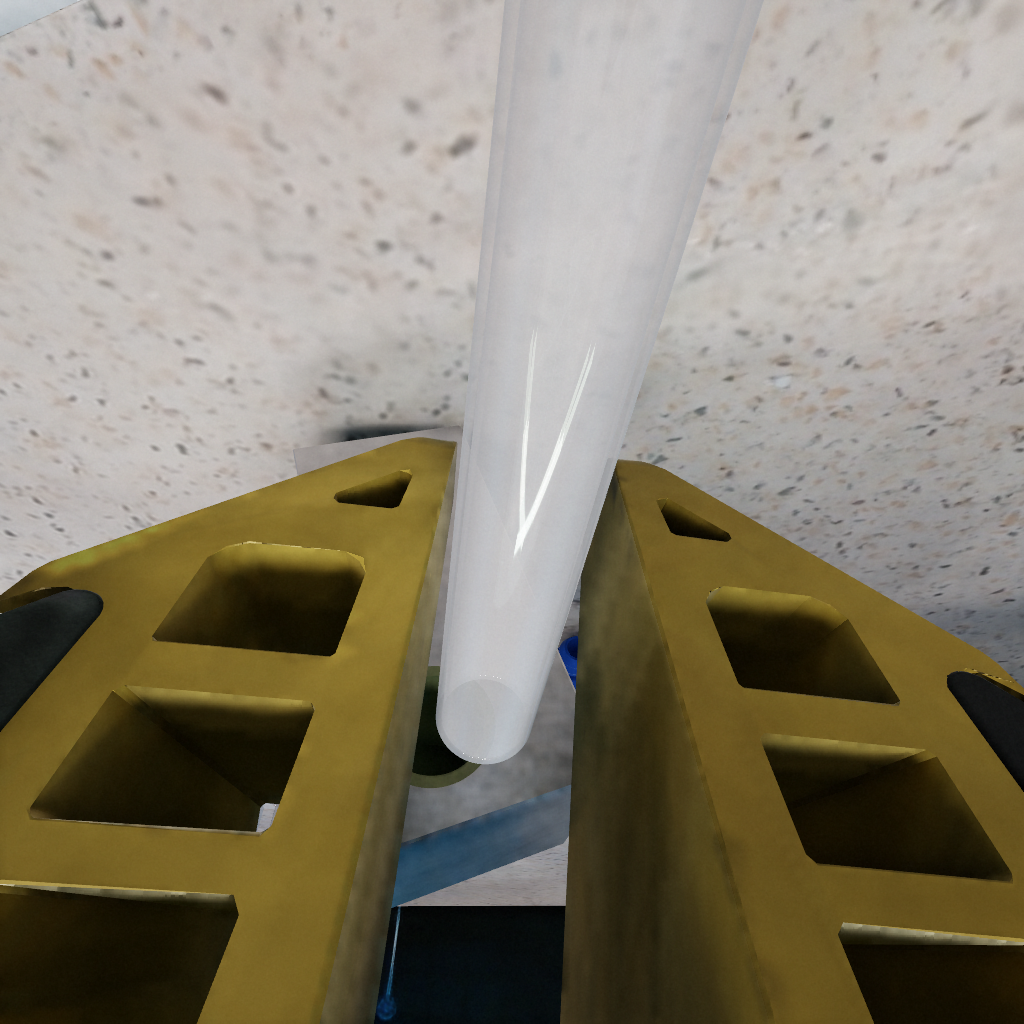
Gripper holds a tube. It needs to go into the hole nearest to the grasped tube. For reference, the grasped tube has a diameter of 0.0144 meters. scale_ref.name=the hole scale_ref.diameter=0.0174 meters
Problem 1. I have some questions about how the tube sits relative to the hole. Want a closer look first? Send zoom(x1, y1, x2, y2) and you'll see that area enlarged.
zoom(190, 390, 720, 920)
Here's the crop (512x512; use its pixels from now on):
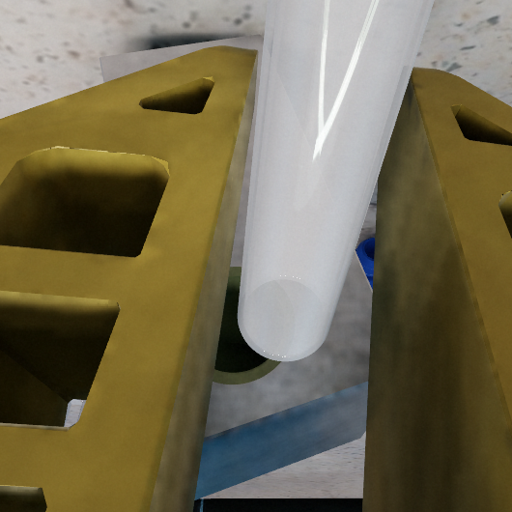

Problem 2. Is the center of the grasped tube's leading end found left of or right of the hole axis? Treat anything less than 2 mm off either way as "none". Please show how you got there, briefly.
Leading end at (284, 316), hole at (235, 321)
Gap along the axis ≈ 14.3 mm
Pushed straight in, it lands at (277, 350)
Its miss has a component of 45.3 px right
Scale that way ≈ 5.74 px/mm
Offset = 45.3 / 5.74 = 7.9 mm
Final answer: Right

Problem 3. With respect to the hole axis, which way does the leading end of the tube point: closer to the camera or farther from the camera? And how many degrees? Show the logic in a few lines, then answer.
If it were straight, the tube would be seen about 23° from end-on
It's seen about 28° from end-on
Its tail end leans 28 - 23 = 5° farther from the camera, so its leading end points closer to the camera
Final answer: Closer, 5 degrees

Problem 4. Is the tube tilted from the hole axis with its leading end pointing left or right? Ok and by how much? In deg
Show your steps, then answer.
Leading end at (284, 316)
50 mm back along its center line: (335, 66)
If it were straight, that would be at (329, 97)
The difference has a component of 4.8 px right
At about 10.45 px/mm, that's 4.8 / 10.45 = 0.5 mm
Its tail end leans asin(0.5 / 50) = 1° that way, so its leading end points left
Final answer: Left, 1 degree

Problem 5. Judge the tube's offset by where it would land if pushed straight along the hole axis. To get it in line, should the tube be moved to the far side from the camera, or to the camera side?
To the far side from the camera, 4.2 mm.

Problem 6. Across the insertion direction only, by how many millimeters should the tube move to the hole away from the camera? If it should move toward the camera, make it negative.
+4.2 mm

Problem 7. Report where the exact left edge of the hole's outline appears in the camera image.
(185, 316)

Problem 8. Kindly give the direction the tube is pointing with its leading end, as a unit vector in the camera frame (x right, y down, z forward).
[-0.13, 0.72, 0.68]
